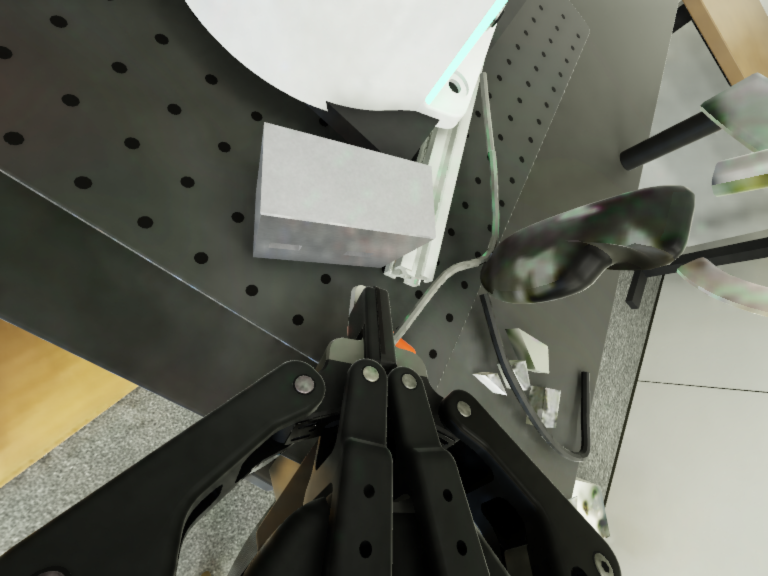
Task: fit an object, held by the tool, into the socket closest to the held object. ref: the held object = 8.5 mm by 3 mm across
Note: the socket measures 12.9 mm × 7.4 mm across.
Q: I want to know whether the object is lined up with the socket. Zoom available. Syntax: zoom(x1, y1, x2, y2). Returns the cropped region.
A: zoom(310, 220, 410, 320)
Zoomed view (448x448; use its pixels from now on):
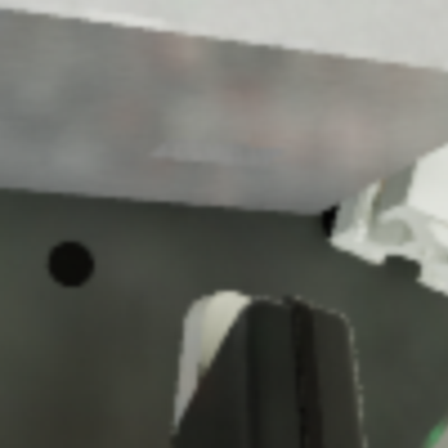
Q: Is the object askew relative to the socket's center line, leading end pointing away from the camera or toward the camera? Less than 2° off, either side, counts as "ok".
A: away
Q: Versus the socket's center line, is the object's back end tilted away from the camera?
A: no
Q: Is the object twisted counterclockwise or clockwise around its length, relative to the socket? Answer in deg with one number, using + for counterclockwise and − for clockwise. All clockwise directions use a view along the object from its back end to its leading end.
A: -19
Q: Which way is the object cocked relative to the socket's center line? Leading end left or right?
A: right
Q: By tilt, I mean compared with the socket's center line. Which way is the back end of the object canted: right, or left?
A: It's canted left.
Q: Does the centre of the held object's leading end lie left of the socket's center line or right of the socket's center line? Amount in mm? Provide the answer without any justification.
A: right, 1 mm
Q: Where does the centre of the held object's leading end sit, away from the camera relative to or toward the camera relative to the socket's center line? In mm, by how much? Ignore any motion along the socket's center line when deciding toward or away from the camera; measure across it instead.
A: toward, 1 mm
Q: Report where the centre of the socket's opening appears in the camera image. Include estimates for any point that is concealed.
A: (217, 153)
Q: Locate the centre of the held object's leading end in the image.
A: (230, 296)
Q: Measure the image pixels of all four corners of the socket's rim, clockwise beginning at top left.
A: (148, 156), (170, 137), (287, 149), (260, 167)
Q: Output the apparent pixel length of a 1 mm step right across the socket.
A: 9.5
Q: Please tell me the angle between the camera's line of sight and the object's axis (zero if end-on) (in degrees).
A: 71°
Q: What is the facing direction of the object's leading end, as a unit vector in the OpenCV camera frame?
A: [0.07, -0.94, 0.33]
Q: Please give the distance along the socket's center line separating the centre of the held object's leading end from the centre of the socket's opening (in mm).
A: 16 mm
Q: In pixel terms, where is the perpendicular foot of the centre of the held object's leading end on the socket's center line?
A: (219, 297)
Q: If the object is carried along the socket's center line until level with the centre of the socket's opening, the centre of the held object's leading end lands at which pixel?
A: (227, 151)
